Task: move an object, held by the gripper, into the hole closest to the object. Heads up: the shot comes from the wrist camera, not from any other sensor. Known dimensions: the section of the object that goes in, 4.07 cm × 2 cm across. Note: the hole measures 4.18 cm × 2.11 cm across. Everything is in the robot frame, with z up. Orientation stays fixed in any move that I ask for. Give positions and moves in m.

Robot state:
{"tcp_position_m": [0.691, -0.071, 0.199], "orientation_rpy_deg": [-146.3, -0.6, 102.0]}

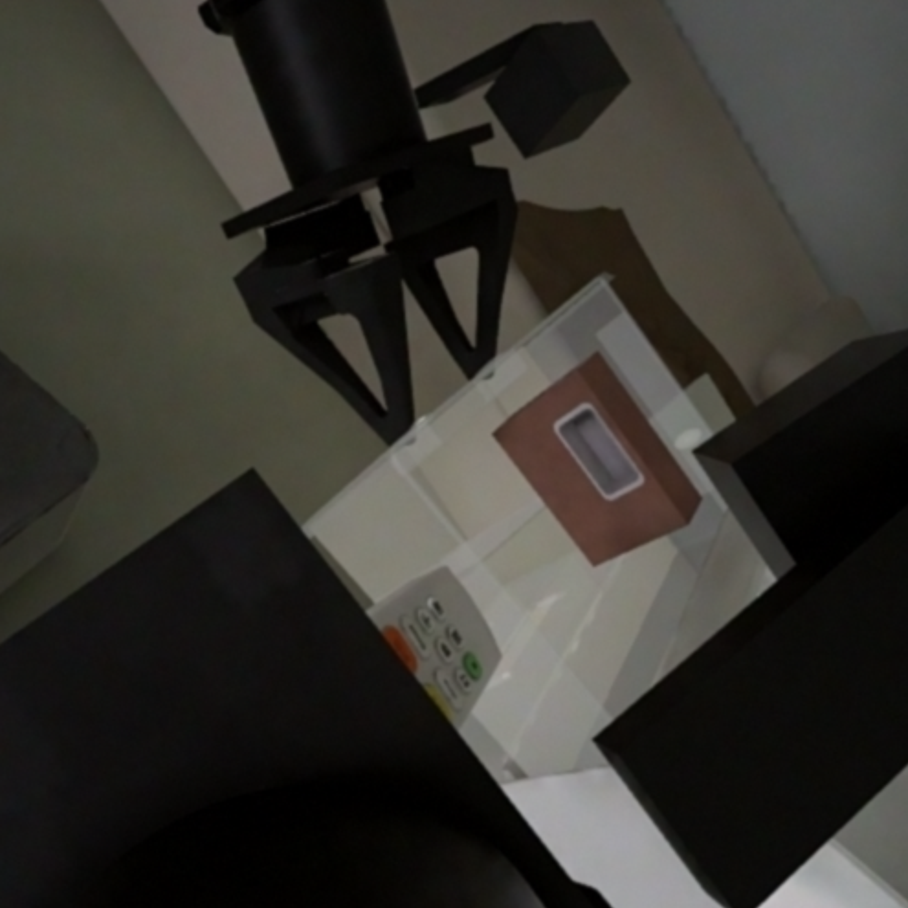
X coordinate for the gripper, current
0.691
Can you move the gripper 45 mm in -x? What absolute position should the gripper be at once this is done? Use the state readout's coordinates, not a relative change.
[0.646, -0.071, 0.199]
